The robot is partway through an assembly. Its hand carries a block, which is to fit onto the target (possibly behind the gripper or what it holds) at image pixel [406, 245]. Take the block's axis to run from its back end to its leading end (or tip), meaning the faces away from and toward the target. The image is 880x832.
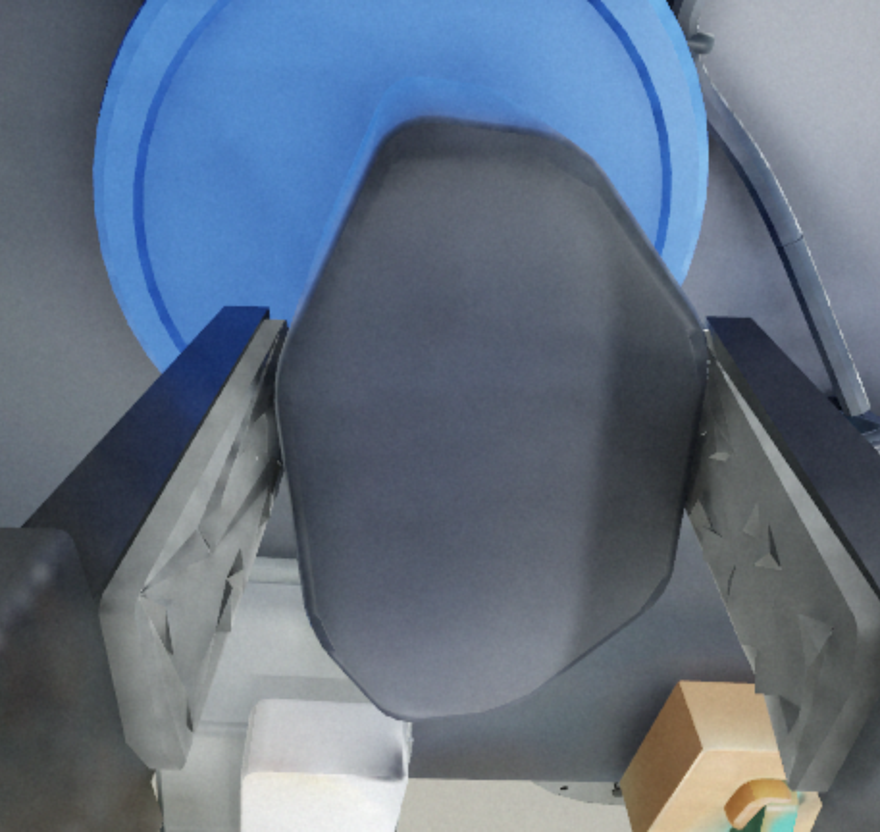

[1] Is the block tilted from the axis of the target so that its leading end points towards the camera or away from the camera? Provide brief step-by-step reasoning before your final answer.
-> Leading end at [459, 321]
30 mm back along its center line: [483, 429]
If it were straight, that would be at [486, 472]
The difference has a component of 40.3 px towards the camera
At about 7.99 px/mm, that's 40.3 / 7.99 = 5.0 mm
Its back end leans asin(5.0 / 30) = 10° that way, so its leading end points away from the camera
So: Away
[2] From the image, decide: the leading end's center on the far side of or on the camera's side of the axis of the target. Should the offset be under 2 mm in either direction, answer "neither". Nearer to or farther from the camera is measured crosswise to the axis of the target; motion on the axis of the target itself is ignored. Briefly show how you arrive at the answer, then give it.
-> Leading end at [459, 321], target at [406, 245]
Gap along the axis ≈ 25.7 mm
Pushed straight on, it lands at [445, 241]
Its miss has a component of 0.1 px towards the camera
Scale that way ≈ 5.97 px/mm
Offset = 0.1 / 5.97 = 0.0 mm
So: neither
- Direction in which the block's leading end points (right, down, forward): [-0.07, -0.45, 0.89]
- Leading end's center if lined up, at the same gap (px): [413, 327]
